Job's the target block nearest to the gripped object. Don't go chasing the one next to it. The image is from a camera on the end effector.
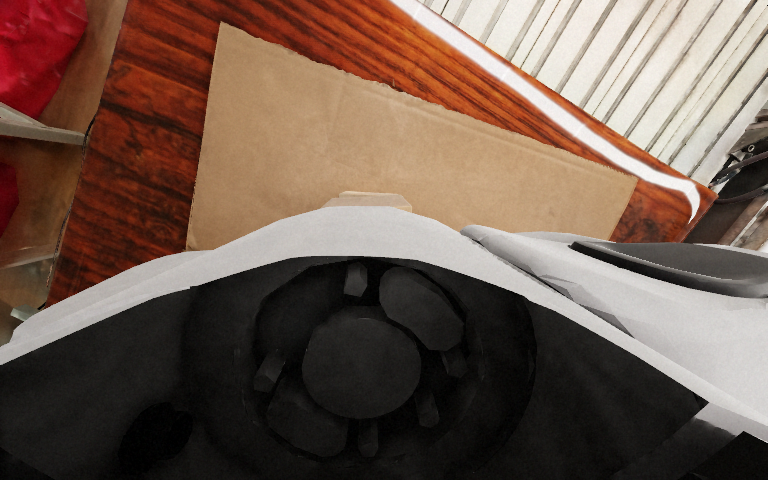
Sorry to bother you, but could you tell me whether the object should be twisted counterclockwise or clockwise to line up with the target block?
Clockwise

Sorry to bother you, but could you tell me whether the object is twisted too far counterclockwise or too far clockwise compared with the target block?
Counterclockwise
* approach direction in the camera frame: [-0.04, -0.23, 0.97]
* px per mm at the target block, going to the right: 1.1
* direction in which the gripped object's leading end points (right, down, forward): [-0.05, -0.30, 0.95]
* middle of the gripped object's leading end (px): [368, 231]
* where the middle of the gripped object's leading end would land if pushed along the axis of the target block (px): [368, 229]
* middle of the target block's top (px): [369, 228]

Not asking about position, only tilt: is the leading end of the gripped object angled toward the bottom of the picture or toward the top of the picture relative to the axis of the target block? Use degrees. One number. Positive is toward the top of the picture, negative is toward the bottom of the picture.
+4
